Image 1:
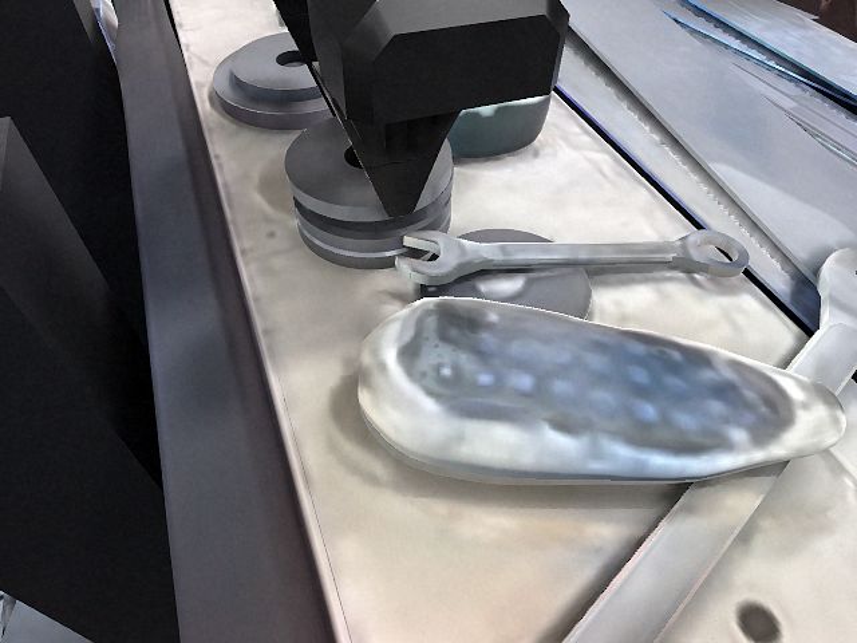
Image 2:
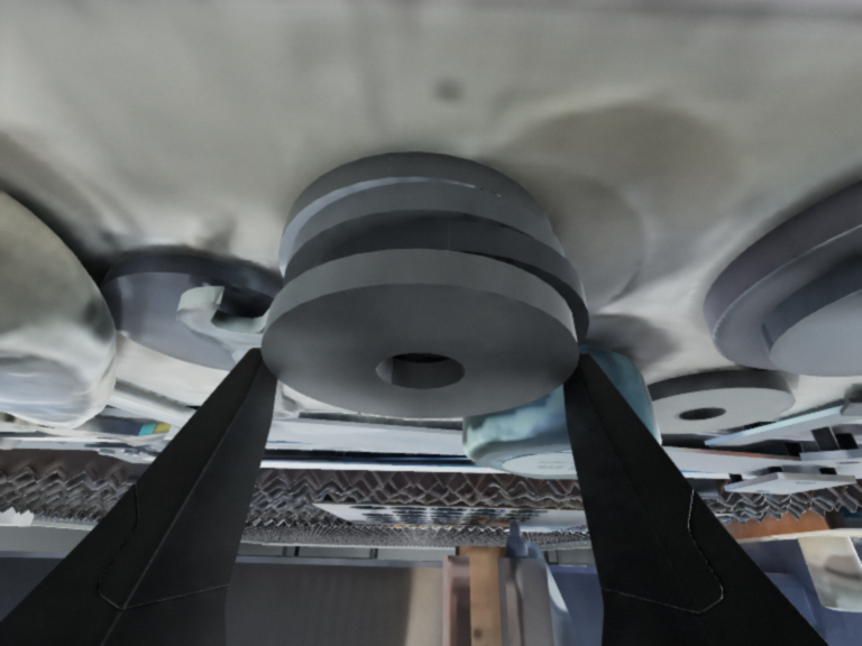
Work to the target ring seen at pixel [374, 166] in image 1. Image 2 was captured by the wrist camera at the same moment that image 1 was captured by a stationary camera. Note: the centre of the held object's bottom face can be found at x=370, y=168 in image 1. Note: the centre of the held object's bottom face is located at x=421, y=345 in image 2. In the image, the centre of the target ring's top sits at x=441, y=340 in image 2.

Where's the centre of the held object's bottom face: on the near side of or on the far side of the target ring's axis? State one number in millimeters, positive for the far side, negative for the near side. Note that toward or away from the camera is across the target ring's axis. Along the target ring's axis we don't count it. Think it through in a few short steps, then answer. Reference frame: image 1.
Image 1: leading end at x=370, y=168, target ring at x=374, y=166
Image 2: leading end at x=421, y=345, target ring at x=441, y=340
Let g be the gap along the axis, d the offset away from image 1's camera, and s the offset to the right in image 1
s ≈ -1.9 mm
In image 1 it looks -0.8 mm out along the axis: 0.82 g + 0.57 d = -0.8
In image 2 it looks -5.1 mm across the axis (right is positive): 0.95 d - 0.3 s = -5.1
Solving: g = 3.2 mm, d = -6.0 mm
Answer: -6.0
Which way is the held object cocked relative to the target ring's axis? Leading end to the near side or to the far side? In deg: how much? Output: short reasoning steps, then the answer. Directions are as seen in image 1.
If it were straight, the held object would be seen about 55° from end-on
It's seen about 56° from end-on
Its tail end leans 56 - 55 = 1° to the far side, so its leading end points to the near side
Answer: 1° to the near side
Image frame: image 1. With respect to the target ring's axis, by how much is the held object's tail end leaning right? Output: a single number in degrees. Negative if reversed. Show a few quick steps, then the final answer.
Leading end at x=370, y=168
10 mm back along its center line: x=368, y=149
If it were straight, that would be at x=368, y=149
The difference has a component of 0.3 px left
At about 2.27 px/mm, that's 0.3 / 2.27 = 0.1 mm
Its tail end leans asin(0.1 / 10) = 1° that way, so its leading end points right
Answer: -1
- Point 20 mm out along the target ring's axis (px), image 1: x=371, y=128
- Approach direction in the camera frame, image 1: [0.00, 0.65, 0.76]
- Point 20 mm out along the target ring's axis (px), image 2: x=441, y=414
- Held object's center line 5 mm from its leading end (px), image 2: x=421, y=363
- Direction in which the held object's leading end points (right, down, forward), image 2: [0.01, -0.86, 0.51]
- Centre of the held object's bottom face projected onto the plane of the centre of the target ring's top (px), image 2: x=421, y=334
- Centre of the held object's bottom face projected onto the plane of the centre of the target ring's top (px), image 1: x=370, y=174
